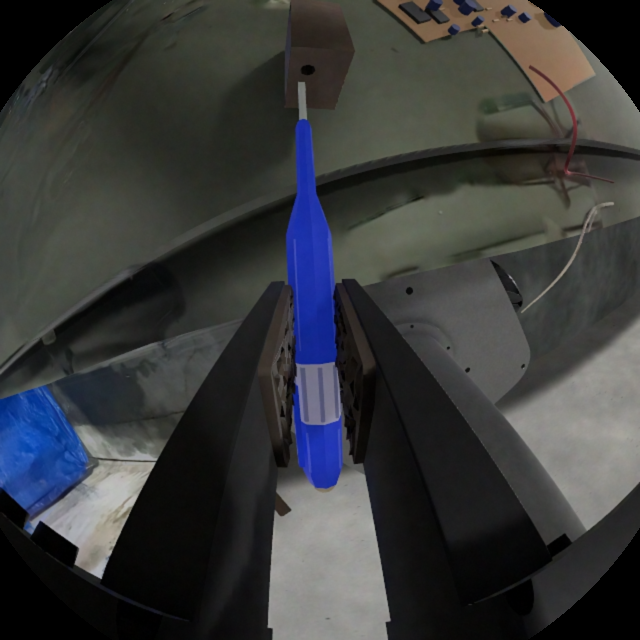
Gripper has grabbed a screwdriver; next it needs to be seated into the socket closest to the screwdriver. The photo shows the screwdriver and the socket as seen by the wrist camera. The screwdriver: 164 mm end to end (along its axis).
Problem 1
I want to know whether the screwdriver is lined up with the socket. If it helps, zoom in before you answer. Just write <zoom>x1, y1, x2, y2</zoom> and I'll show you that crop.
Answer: <zoom>240, 40, 340, 140</zoom>
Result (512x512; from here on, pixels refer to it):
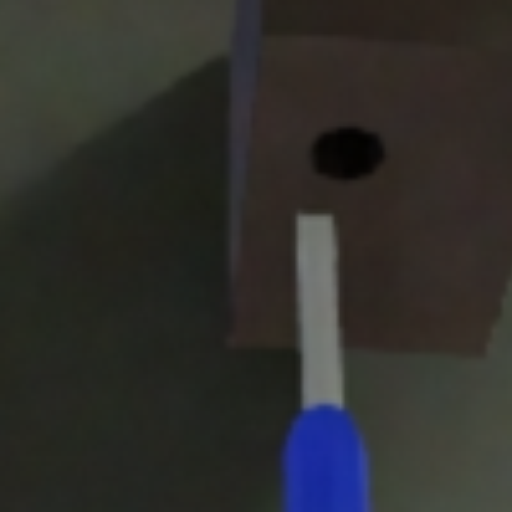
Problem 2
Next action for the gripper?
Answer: Move the screwdriver 3.1 mm right and 2.0 mm toward the camera. Then push it straight in.
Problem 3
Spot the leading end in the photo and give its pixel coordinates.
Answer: (314, 214)
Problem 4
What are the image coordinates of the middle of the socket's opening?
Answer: (346, 154)
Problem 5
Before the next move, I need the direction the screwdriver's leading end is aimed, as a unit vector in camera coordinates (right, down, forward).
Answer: [-0.06, -1.00, -0.01]
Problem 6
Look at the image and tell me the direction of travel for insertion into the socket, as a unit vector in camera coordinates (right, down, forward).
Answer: [-0.07, -1.00, -0.02]
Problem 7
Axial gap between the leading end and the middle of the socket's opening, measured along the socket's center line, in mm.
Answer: 6.8 mm
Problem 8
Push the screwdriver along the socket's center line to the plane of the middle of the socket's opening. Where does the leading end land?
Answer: (312, 172)
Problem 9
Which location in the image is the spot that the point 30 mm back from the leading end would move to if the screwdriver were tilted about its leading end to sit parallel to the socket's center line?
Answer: (327, 451)
